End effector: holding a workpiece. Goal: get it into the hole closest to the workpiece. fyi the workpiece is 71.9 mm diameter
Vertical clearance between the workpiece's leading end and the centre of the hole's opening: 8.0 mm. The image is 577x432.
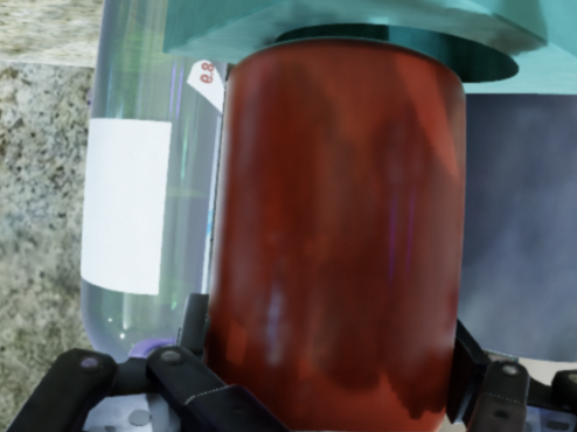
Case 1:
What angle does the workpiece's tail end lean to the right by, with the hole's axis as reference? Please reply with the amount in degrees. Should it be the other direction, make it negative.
+4
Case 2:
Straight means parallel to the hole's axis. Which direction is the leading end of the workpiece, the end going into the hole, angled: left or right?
left
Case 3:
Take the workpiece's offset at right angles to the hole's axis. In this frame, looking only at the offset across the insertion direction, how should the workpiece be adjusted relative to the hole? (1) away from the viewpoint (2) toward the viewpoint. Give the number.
2
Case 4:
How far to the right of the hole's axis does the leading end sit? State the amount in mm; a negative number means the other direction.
-14.6
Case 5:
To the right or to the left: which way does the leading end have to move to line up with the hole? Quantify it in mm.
right, 14.6 mm
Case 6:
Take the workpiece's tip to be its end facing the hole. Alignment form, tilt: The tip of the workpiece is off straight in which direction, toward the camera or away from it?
The tip is off straight by 11° away from the camera.
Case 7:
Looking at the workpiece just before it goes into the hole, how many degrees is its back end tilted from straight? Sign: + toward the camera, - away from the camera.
+11°
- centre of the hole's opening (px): (396, 58)
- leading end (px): (346, 80)
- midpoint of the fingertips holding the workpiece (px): (318, 319)
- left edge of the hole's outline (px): (276, 46)
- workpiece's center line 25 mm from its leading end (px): (343, 160)
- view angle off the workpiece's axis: 70 degrees
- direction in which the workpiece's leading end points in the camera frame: [0.08, -1.00, 0.02]
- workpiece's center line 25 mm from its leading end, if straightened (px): (338, 161)
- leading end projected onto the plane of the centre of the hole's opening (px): (348, 55)
